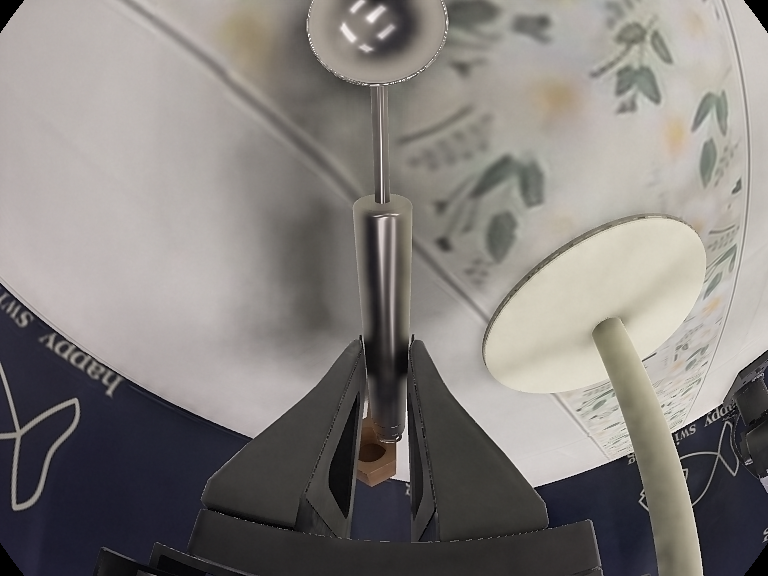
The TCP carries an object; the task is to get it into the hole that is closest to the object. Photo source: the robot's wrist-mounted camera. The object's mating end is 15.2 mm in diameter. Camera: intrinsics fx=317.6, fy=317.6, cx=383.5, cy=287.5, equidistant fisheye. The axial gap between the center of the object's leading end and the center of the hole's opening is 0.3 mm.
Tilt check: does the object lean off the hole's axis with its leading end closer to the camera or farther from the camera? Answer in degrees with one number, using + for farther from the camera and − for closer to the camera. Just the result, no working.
-10
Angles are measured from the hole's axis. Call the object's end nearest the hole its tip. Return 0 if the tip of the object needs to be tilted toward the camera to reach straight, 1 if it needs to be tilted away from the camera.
1
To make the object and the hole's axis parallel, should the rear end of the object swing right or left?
Left
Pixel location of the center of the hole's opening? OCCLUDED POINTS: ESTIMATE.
(368, 444)
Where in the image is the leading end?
(389, 442)
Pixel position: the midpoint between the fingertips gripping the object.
(386, 351)
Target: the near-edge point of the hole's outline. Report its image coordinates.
(370, 462)
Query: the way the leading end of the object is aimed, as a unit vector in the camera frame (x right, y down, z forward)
[0.03, 0.82, 0.57]
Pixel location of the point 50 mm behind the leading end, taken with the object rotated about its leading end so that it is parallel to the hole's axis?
(387, 402)
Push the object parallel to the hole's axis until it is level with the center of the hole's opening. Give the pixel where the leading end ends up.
(389, 442)
